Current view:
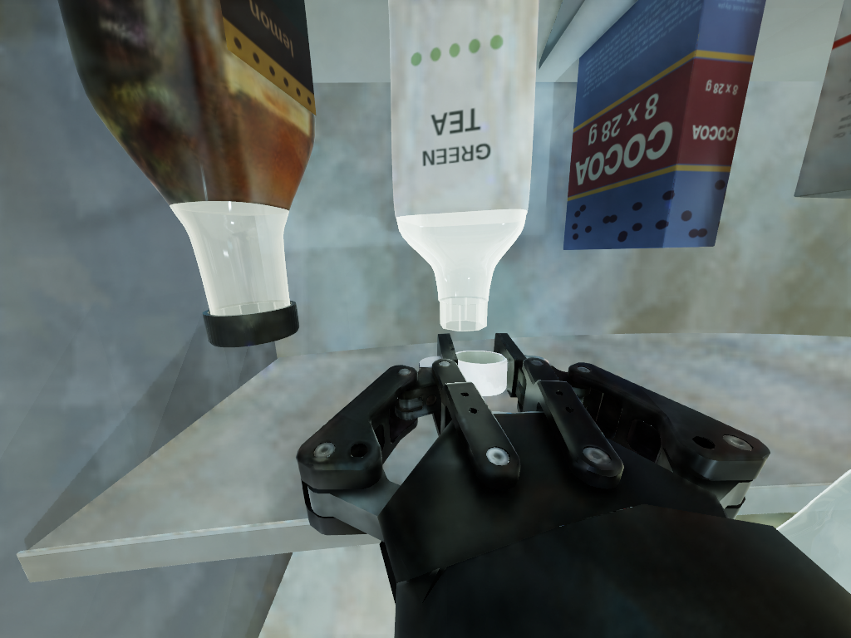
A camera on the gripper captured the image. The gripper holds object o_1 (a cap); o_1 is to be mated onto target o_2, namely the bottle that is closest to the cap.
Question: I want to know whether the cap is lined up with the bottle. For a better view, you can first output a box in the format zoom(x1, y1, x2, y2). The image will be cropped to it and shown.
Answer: zoom(420, 300, 550, 430)
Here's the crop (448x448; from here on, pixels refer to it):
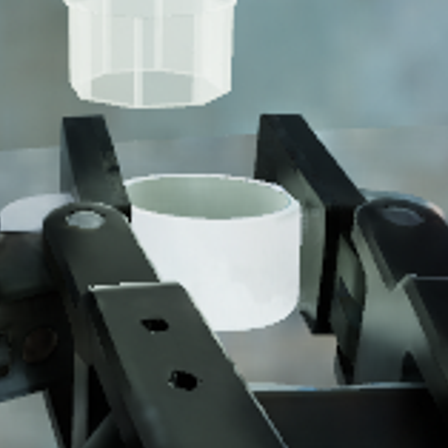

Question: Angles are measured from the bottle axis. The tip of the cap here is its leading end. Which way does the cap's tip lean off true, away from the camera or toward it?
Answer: Away

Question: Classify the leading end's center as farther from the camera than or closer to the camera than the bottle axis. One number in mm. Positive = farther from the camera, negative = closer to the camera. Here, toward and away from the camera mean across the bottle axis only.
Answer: -0.6

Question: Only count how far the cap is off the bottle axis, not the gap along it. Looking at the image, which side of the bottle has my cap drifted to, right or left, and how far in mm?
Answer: Right, 8.8 mm

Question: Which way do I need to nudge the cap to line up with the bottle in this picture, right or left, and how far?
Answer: Left, 8.8 mm
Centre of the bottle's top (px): [148, 87]
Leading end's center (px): [202, 195]
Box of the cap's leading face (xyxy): [107, 173, 301, 222]
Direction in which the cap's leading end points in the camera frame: [-0.01, -0.99, -0.12]
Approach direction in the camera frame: [-0.02, -0.97, -0.23]
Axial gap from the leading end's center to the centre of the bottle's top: 17.6 mm
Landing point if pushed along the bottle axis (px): [205, 89]
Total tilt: 7°
